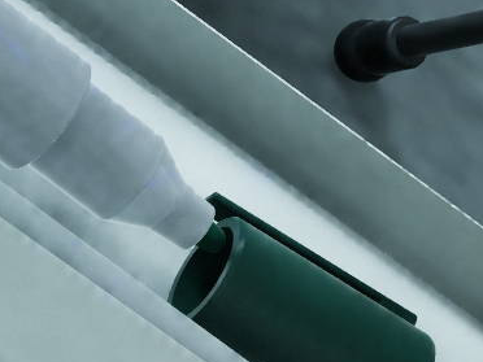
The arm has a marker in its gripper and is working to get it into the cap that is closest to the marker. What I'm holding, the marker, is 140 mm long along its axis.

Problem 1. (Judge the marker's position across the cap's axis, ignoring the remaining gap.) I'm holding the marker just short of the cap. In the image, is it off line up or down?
up

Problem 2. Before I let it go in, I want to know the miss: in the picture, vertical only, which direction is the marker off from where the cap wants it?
Up

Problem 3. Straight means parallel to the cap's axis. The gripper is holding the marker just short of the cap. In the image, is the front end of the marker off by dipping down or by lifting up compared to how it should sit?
down

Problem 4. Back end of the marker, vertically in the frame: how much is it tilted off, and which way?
5°, up

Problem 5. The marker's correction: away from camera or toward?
Away from the camera.

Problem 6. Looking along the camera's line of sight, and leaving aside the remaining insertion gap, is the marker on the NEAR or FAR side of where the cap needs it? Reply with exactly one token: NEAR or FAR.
NEAR

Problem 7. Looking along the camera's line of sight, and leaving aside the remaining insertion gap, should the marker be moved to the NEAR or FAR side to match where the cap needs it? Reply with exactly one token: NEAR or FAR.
FAR
